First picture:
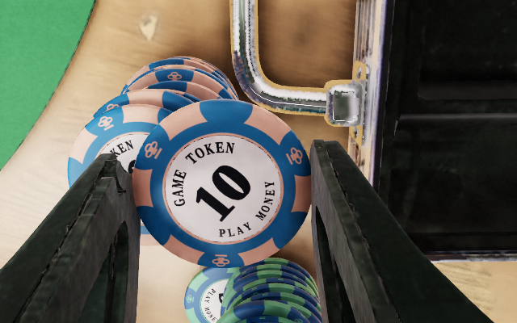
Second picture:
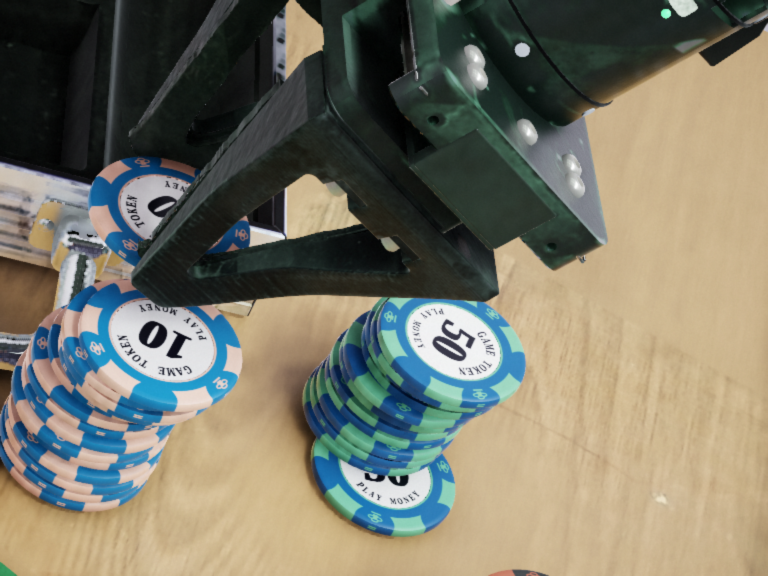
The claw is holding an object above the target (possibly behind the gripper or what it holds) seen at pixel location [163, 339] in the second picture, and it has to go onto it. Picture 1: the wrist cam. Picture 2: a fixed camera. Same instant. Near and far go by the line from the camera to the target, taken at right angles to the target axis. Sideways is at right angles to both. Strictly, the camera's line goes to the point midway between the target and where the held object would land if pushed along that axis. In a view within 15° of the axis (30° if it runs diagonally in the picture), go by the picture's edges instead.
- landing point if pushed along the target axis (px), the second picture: (148, 266)
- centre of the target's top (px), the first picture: (142, 180)
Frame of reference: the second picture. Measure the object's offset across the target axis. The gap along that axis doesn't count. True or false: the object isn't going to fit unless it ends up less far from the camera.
True
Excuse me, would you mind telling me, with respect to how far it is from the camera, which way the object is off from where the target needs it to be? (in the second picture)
Too far from the camera
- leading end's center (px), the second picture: (167, 223)
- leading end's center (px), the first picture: (223, 185)
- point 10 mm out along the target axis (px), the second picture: (176, 311)
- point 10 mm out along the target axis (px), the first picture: (131, 195)
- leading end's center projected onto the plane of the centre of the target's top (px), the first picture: (228, 163)
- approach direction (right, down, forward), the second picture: [-0.36, 0.67, 0.65]
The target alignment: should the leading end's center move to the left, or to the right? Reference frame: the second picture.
right
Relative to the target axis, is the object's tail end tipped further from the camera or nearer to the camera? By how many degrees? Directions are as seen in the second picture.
2 deg further
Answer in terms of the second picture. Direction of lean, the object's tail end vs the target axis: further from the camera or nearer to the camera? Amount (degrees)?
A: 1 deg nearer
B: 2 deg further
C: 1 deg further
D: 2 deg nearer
B
